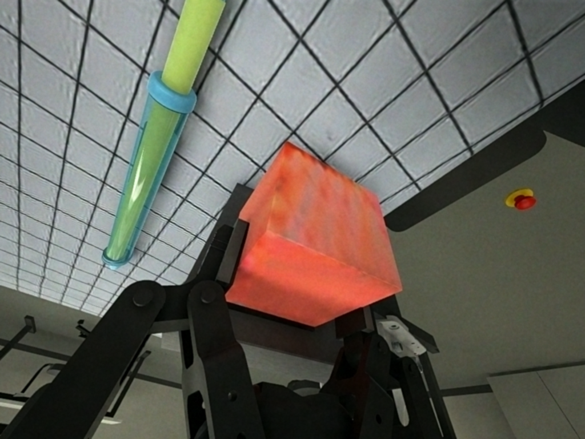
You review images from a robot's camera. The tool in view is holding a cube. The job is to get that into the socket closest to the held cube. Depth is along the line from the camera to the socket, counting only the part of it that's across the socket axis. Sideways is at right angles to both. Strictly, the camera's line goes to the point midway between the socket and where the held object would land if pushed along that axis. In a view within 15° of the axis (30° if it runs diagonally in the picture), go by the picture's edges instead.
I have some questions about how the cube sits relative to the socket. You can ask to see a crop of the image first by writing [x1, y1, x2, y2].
[130, 160, 390, 420]
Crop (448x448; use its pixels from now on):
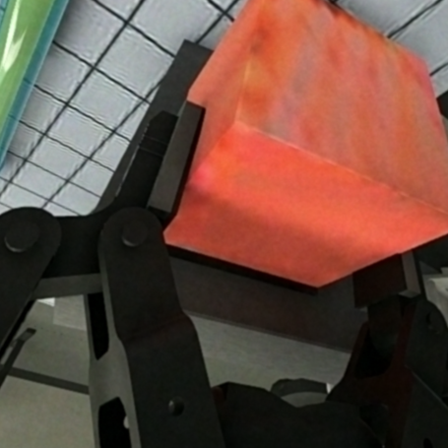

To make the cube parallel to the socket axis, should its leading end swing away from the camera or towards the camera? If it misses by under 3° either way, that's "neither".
neither

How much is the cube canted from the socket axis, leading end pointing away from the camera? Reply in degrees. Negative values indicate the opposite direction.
0.9

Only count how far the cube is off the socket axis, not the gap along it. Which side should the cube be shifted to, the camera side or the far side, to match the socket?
The far side, 3.1 mm.

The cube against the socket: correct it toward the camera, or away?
away

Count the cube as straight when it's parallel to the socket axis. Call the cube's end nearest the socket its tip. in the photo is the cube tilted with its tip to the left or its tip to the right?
left

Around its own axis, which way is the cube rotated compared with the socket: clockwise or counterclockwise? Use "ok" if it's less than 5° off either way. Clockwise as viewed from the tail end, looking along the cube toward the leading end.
ok

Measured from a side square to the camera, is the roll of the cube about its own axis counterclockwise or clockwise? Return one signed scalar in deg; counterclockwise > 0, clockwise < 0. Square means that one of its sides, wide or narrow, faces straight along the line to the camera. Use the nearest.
31.3
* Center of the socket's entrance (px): (245, 190)
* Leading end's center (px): (249, 181)
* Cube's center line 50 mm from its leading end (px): (316, 115)
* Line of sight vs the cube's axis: 38.2°
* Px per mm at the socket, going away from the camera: 1.8
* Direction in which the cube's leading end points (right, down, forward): [-0.51, 0.58, 0.64]
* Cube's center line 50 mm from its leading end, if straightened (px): (301, 102)
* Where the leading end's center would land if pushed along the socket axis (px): (240, 194)
